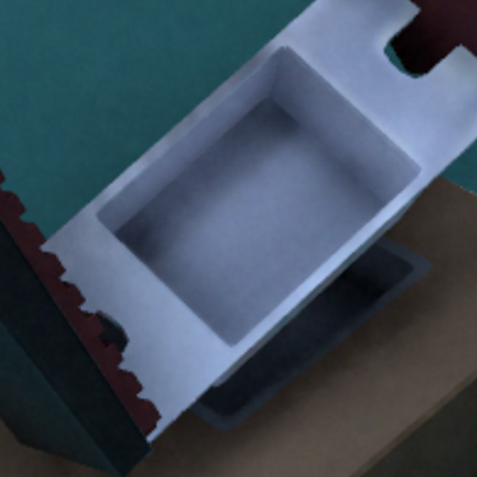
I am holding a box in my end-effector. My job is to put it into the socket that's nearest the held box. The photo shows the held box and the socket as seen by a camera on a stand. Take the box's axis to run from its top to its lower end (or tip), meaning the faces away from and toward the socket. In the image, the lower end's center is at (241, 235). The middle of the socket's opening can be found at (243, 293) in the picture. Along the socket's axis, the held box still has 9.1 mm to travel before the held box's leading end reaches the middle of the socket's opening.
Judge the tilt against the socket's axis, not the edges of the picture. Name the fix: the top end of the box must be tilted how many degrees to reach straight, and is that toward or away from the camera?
27.7 degrees away from the camera
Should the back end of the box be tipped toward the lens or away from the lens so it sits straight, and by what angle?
Away from the lens, 27.7°
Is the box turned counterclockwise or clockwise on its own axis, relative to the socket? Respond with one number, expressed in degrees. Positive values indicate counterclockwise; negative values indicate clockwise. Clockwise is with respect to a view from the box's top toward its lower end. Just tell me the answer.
-1.3
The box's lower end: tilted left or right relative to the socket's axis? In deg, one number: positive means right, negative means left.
-7.5
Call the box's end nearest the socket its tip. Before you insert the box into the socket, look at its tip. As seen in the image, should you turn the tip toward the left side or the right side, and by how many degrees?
The right side, 7.5 degrees
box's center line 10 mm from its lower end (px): (252, 206)
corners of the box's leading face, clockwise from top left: (75, 257), (266, 85), (406, 214), (214, 392)
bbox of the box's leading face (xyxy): [75, 85, 406, 392]
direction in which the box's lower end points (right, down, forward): [0.04, 0.34, 0.94]
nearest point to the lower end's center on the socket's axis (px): (244, 238)
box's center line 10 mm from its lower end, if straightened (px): (242, 172)
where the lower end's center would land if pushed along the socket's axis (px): (240, 290)
